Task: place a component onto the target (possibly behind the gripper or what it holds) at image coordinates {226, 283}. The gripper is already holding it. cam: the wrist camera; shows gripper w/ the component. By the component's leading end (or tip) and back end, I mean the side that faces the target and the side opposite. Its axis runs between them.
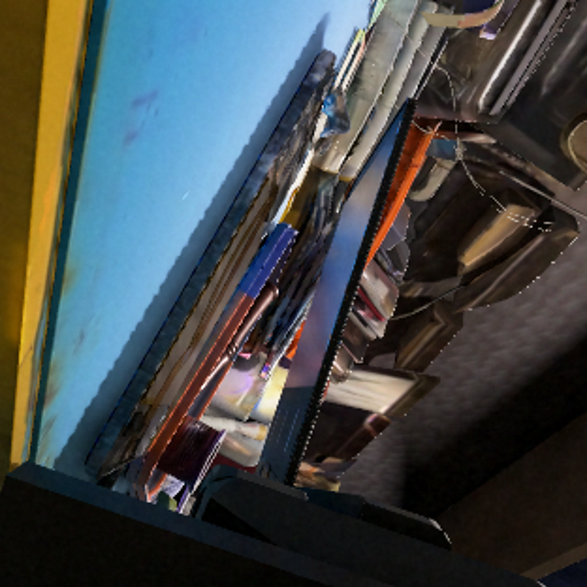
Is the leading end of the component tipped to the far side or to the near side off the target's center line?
near side
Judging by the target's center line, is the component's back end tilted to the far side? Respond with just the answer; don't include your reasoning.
yes
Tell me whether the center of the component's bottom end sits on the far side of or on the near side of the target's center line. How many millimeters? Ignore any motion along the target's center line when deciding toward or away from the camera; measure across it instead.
Hard to tell from this view: probably between 8.0 mm to the near side and 15.0 mm to the far side. I'd look again from closer, or from another side.
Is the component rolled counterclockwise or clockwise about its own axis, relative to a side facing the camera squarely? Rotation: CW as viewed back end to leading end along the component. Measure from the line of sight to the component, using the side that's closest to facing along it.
clockwise
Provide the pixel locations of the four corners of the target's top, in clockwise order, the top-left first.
(343, 42), (308, 159), (139, 462), (86, 496)
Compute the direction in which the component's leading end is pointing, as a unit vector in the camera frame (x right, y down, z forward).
[-0.94, -0.33, -0.03]
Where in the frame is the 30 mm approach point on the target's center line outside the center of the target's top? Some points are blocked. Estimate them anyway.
(293, 319)
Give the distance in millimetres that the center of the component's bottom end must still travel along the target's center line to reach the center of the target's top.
38.4 mm
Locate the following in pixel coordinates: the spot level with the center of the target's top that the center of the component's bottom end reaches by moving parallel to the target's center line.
(225, 284)
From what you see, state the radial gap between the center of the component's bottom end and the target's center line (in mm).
0.3 mm
